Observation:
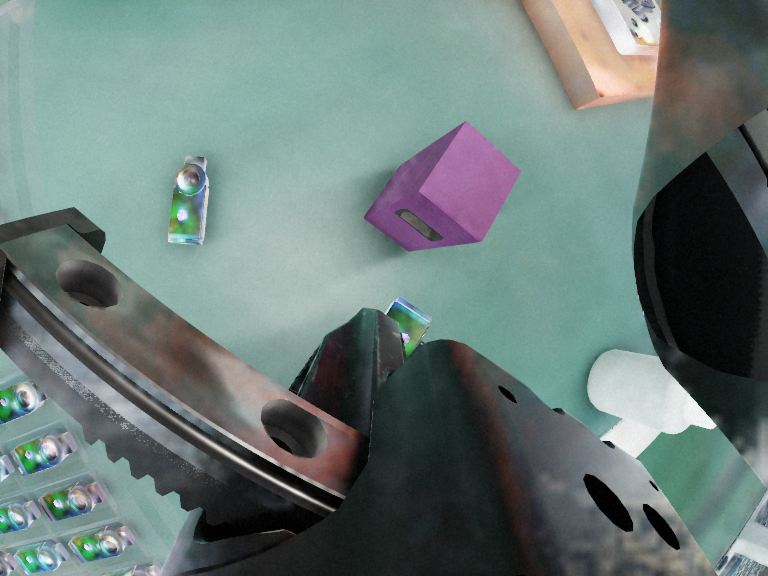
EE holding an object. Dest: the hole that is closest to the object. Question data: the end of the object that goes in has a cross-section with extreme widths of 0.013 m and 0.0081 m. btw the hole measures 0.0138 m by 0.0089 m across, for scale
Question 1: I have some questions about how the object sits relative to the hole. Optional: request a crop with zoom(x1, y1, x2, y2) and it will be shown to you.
zoom(350, 140, 560, 350)
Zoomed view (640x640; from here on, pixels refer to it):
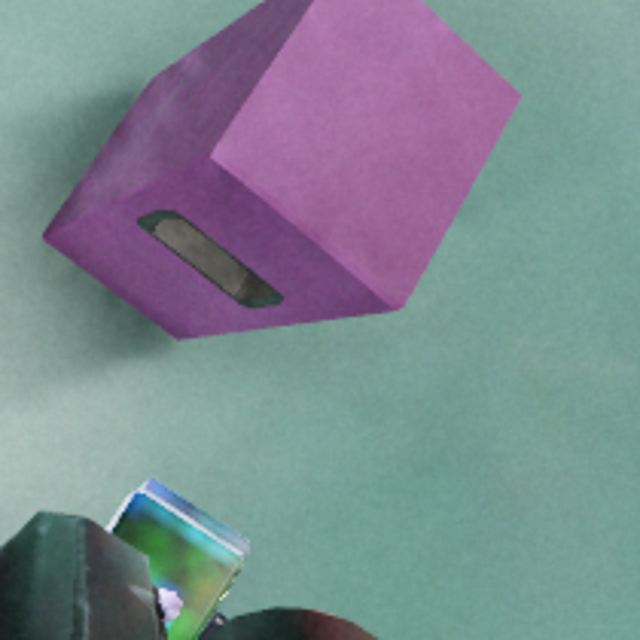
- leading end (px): (196, 513)
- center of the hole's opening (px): (210, 260)
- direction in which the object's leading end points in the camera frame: [0.54, -0.83, 0.15]
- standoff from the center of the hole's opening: 24.2 mm
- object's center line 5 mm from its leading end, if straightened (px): (169, 556)
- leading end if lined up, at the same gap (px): (87, 451)
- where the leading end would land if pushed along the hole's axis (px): (317, 314)
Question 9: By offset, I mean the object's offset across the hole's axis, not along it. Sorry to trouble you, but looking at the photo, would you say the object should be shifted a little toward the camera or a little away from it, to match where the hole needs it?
away
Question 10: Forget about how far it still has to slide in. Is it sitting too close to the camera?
Yes
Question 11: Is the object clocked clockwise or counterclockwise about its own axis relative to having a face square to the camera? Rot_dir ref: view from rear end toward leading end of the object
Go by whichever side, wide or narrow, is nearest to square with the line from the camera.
clockwise
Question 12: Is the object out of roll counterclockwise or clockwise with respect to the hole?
counterclockwise
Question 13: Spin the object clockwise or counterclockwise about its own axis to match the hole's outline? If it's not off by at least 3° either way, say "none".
clockwise
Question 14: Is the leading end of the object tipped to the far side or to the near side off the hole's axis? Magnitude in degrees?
0.0°
